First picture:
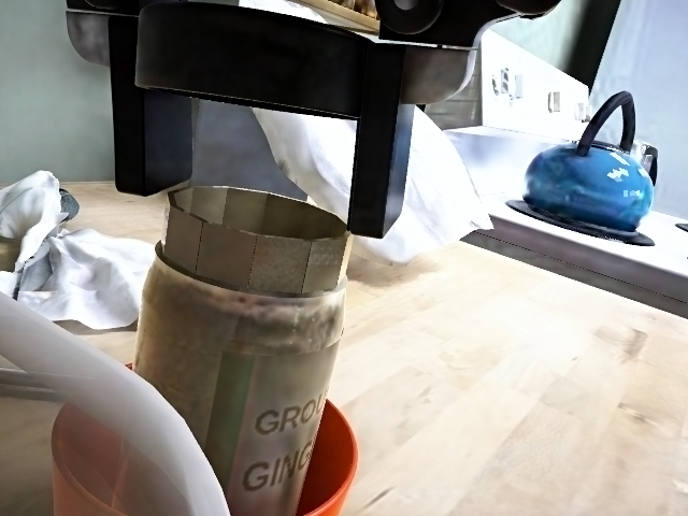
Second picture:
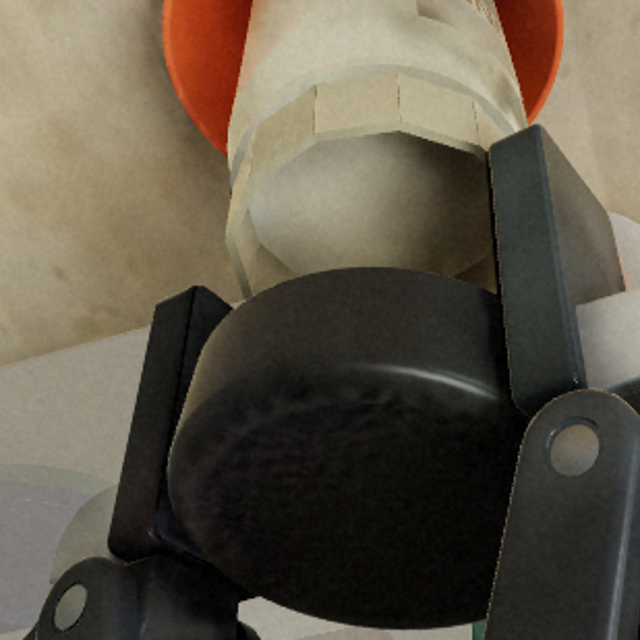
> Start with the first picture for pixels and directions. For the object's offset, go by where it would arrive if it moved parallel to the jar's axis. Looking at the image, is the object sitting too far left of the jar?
Yes

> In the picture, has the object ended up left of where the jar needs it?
Yes

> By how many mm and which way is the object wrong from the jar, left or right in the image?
5 mm left

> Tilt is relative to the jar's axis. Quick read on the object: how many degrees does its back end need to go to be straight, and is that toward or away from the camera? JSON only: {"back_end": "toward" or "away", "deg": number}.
{"back_end": "toward", "deg": 4.6}

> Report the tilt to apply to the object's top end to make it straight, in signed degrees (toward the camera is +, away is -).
+4.6°

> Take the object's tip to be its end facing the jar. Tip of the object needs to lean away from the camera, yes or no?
Yes

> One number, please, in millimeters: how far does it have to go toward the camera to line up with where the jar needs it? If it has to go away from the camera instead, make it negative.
-4 mm

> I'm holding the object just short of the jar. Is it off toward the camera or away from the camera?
It's off toward the camera.

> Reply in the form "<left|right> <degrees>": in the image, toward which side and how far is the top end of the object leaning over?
left 4.2

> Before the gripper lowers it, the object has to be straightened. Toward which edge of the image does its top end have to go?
Right

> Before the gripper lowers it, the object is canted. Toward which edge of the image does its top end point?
Left
